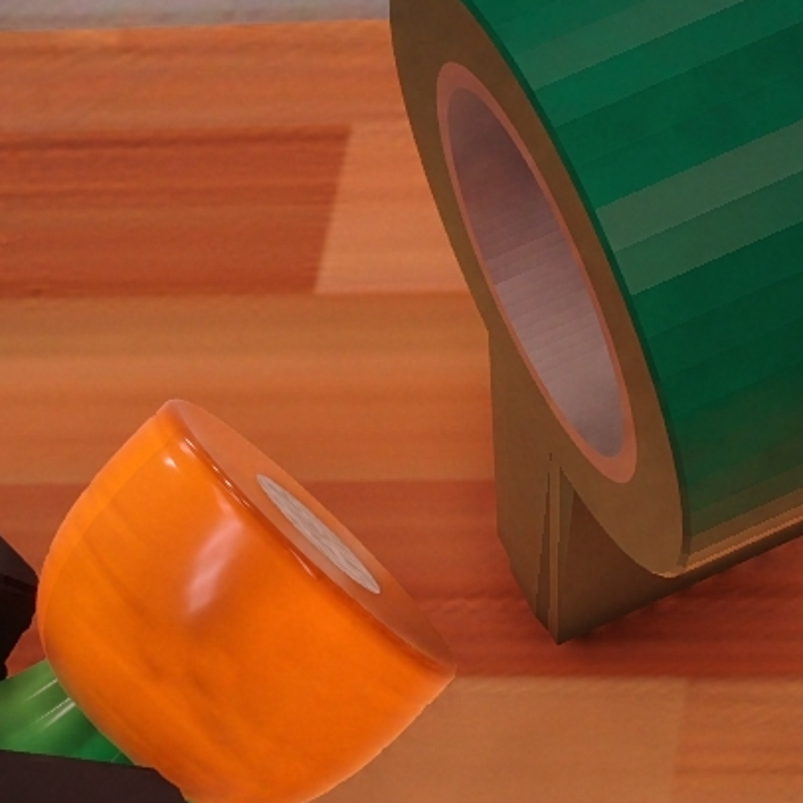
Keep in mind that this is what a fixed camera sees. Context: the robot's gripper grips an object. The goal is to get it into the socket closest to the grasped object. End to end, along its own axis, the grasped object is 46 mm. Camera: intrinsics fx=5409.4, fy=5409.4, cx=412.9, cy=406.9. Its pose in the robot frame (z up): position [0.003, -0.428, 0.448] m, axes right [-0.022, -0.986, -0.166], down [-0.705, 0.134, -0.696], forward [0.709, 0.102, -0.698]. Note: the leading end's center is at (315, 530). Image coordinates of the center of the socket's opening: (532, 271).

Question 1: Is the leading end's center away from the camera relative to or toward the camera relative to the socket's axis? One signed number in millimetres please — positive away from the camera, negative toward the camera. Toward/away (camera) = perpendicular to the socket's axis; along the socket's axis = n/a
-4.0

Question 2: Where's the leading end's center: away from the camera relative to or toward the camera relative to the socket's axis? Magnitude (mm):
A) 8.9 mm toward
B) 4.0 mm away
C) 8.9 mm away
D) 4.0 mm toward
D

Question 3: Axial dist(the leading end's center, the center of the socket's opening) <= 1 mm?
no

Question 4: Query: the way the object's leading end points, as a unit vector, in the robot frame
[0.42, -0.79, 0.45]

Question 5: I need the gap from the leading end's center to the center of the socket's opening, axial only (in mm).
29.6 mm

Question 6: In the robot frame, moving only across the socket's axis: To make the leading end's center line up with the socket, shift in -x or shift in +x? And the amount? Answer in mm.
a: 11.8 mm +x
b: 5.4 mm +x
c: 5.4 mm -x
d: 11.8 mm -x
a

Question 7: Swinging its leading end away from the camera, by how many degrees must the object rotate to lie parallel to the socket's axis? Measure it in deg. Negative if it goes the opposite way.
16

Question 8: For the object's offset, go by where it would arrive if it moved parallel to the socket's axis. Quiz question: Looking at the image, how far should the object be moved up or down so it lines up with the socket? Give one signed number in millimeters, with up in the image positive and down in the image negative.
+14.1 mm

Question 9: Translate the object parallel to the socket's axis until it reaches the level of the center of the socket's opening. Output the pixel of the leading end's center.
(600, 404)

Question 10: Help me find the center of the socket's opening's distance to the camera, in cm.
51.2 cm

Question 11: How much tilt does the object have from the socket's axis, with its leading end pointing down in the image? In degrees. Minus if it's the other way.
-22

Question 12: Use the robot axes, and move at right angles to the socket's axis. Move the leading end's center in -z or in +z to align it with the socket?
+z
